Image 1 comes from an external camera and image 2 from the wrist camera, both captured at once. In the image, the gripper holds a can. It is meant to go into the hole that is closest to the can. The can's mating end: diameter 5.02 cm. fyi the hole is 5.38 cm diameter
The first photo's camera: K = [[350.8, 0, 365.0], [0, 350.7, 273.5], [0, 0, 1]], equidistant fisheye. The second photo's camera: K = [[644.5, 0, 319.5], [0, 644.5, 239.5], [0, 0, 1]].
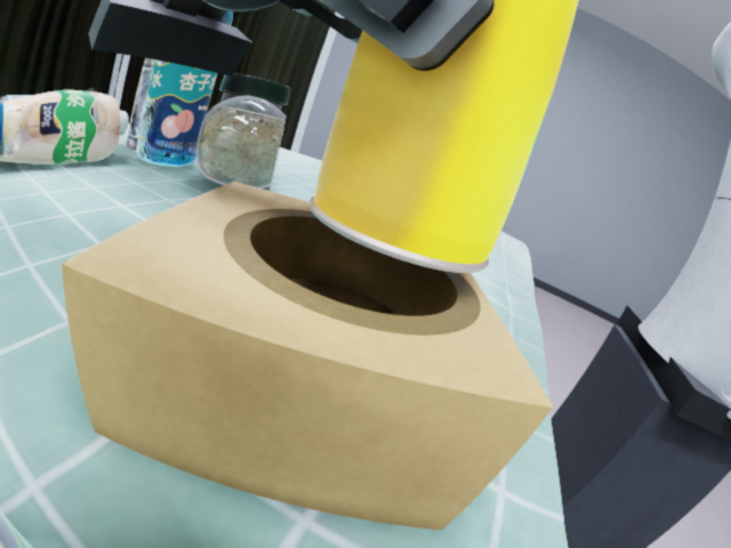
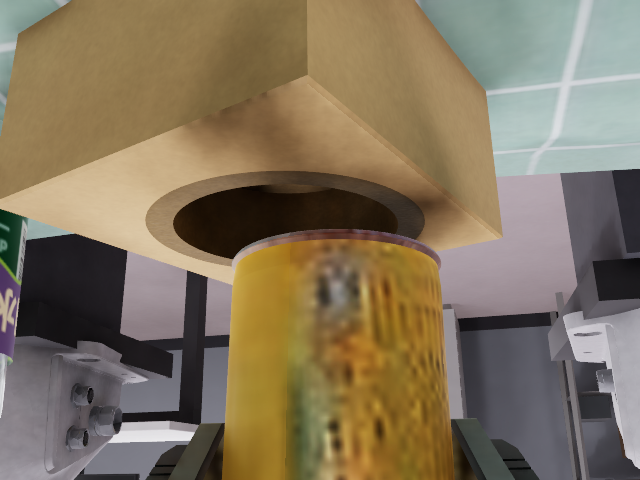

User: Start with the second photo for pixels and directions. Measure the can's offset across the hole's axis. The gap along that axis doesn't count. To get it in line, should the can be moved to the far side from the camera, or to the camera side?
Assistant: To the camera side, 3.1 mm.

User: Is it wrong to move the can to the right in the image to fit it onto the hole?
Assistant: Yes
